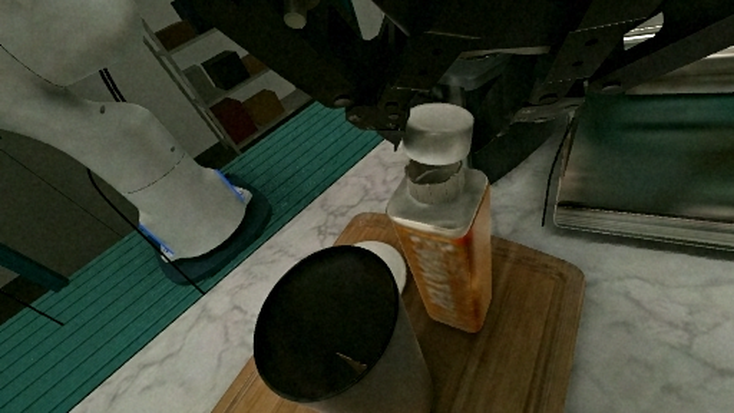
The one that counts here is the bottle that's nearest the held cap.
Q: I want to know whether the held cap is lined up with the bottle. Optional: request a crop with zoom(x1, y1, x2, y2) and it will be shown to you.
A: zoom(370, 90, 520, 240)
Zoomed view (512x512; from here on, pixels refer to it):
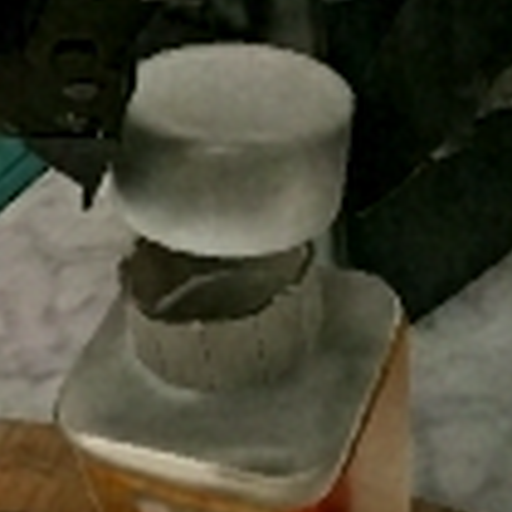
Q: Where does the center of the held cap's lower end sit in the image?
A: [222, 196]
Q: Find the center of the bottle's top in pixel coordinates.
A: [213, 259]
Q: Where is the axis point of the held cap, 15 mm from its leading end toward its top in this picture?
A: [230, 121]
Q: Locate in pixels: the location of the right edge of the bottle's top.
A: [314, 236]
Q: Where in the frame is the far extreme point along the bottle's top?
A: [202, 202]
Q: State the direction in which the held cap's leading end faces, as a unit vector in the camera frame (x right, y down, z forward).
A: [0.06, 0.74, 0.67]
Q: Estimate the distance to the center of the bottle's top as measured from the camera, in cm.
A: 19.9 cm
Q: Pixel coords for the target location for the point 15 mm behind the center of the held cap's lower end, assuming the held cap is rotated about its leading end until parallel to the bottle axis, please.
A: [209, 126]
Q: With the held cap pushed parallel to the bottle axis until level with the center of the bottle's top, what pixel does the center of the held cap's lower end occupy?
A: [229, 232]
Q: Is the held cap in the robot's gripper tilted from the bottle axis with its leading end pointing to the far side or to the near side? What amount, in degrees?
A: near side, 3°
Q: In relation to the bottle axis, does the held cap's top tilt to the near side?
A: no
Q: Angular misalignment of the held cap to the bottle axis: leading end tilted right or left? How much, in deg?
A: left, 14°
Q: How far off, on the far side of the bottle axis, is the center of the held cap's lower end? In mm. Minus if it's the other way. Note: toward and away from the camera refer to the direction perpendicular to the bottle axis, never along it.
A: +6.9
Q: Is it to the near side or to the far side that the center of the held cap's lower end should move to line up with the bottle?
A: near side
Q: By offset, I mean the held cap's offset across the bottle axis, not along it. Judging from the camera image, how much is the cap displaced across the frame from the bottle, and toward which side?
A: 3.9 mm toward the right
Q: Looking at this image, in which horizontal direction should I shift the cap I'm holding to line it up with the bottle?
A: To the left.
